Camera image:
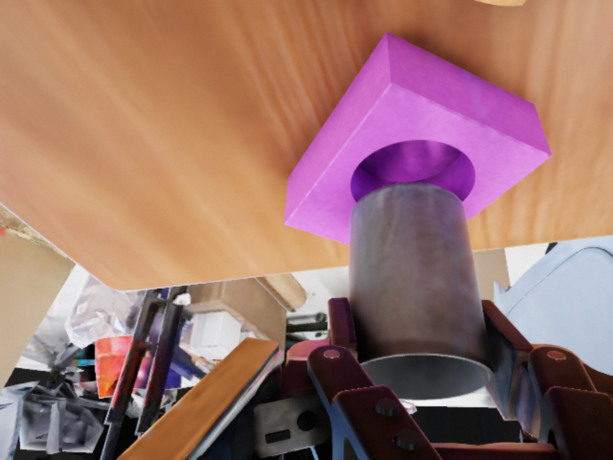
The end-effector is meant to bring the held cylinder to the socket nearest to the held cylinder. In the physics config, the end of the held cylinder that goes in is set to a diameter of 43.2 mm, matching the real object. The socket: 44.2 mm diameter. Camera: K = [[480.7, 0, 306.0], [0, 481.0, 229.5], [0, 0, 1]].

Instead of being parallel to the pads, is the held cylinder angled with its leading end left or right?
right
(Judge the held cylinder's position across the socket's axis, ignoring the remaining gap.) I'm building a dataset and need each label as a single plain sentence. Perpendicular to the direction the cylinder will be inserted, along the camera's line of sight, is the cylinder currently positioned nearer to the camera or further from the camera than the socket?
It is positioned further from the camera.
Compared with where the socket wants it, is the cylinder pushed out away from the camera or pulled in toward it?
Pushed out
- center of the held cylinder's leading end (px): (406, 218)
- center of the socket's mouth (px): (411, 184)
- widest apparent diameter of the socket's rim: 126 px
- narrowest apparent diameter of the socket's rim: 80 px
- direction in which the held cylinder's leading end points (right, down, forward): [0.06, -0.82, 0.57]
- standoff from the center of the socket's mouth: 0.47 cm
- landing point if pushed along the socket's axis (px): (405, 208)
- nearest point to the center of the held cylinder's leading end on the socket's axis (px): (412, 194)
